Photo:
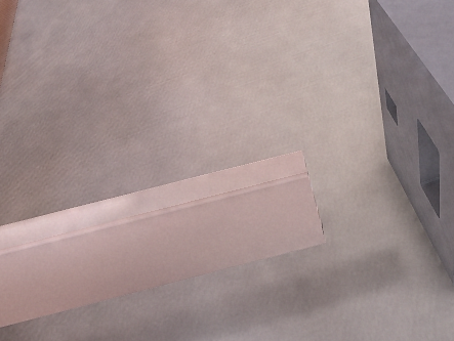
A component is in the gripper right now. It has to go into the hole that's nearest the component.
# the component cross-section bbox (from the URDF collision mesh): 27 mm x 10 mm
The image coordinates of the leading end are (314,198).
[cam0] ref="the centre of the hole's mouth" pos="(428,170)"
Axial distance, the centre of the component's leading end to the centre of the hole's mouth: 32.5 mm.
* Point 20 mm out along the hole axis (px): (360,193)
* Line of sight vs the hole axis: 75.8 degrees
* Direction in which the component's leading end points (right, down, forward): [0.97, -0.24, 0.03]
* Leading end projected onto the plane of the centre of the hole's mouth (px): (428,159)
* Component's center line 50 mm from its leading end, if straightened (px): (130,260)
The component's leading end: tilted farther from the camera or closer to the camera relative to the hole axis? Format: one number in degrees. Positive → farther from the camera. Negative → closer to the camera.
-1.7
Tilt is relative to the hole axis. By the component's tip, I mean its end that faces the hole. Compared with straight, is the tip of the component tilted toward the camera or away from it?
The tip is tilted 1.7° toward the camera.
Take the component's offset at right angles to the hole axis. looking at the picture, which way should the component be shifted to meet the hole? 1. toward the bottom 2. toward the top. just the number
1
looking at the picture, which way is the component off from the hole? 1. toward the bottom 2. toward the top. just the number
2
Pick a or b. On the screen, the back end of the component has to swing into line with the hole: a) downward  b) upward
a
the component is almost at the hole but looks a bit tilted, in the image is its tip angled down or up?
its tip is angled down.
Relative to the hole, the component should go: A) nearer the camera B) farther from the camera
B
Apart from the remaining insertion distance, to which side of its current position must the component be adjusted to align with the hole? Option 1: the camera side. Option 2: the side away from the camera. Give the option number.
2
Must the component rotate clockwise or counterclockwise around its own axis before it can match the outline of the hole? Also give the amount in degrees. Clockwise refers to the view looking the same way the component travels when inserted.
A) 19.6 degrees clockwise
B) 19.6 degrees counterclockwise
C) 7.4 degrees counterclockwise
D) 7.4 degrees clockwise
D
